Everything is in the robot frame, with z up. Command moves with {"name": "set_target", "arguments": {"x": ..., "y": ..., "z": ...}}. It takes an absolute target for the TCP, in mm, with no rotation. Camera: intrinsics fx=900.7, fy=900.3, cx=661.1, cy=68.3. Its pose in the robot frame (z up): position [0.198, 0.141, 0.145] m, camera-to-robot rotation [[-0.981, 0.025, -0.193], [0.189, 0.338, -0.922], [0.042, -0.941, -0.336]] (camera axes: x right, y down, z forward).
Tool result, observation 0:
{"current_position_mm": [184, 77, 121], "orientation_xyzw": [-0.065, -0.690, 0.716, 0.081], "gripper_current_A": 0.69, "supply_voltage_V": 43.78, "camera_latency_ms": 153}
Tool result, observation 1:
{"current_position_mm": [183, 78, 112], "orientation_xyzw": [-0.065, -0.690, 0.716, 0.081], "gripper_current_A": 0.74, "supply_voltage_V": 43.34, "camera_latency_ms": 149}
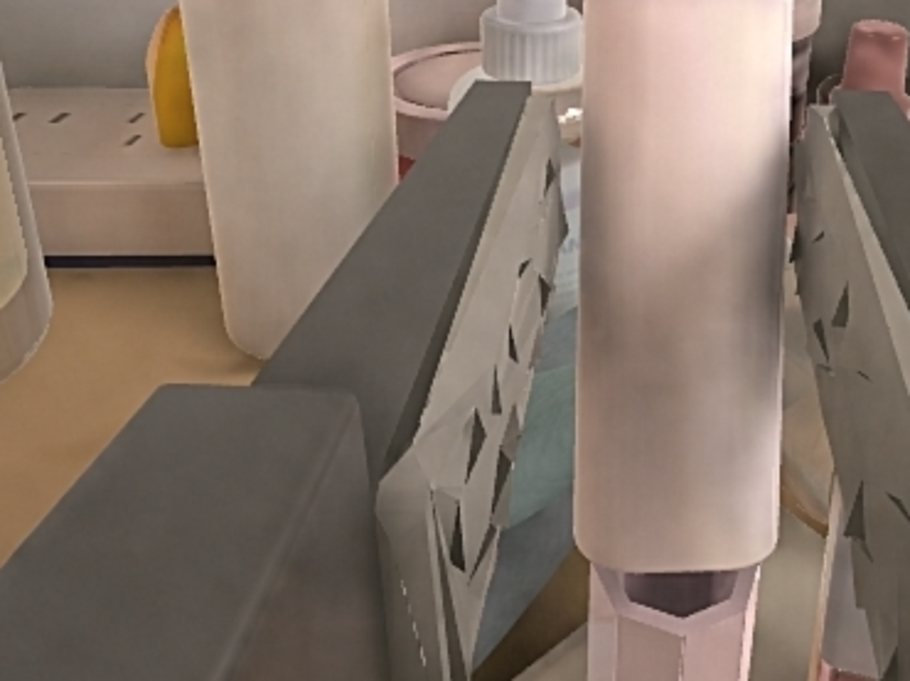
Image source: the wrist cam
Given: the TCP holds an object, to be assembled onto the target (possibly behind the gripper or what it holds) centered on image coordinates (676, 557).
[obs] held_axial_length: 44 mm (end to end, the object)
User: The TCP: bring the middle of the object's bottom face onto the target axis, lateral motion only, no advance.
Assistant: {"name": "set_target", "arguments": {"x": 183, "y": 78, "z": 112}}
